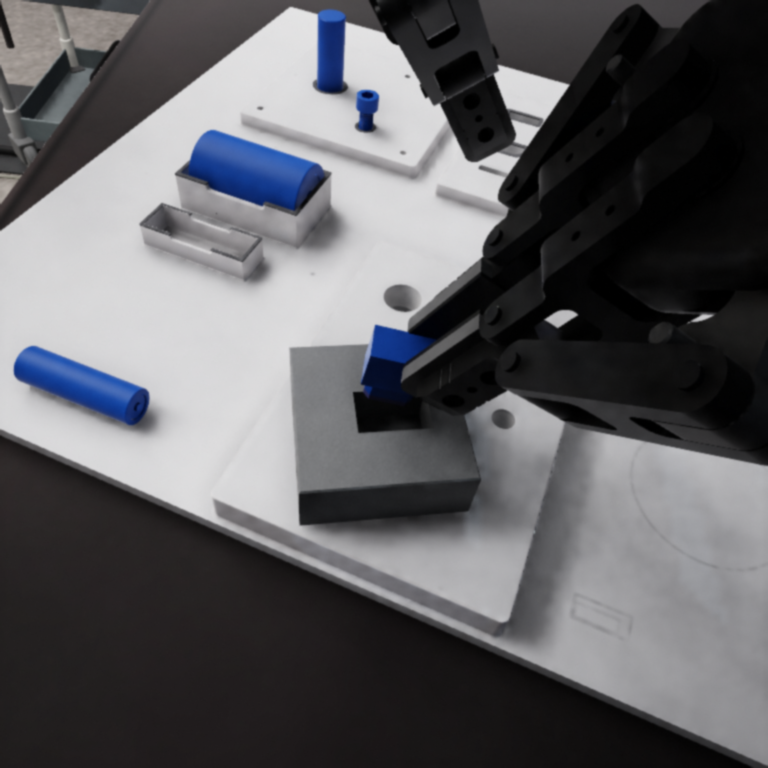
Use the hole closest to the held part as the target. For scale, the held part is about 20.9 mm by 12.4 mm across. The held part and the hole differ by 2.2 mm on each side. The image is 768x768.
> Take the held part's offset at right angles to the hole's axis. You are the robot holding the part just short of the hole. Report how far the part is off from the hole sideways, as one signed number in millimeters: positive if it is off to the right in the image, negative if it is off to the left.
-2.7 mm
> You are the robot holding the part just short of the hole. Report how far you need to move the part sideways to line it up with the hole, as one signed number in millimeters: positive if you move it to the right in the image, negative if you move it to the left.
+2.7 mm
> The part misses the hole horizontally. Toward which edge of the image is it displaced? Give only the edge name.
left
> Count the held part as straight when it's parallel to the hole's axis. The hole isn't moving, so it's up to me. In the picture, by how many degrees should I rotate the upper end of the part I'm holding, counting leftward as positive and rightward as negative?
8°
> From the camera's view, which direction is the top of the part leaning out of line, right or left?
Right
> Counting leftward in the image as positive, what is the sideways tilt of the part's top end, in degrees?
-8°
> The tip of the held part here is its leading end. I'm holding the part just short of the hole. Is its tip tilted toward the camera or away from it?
Away from the camera.
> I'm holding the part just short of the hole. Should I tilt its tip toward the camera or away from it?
Toward the camera.
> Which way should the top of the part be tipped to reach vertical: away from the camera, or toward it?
away
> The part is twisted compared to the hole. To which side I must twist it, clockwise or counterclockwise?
Counterclockwise
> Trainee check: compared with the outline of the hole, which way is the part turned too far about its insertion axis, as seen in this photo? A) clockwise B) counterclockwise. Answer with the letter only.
A
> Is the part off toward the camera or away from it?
away
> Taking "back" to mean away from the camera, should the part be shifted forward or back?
forward
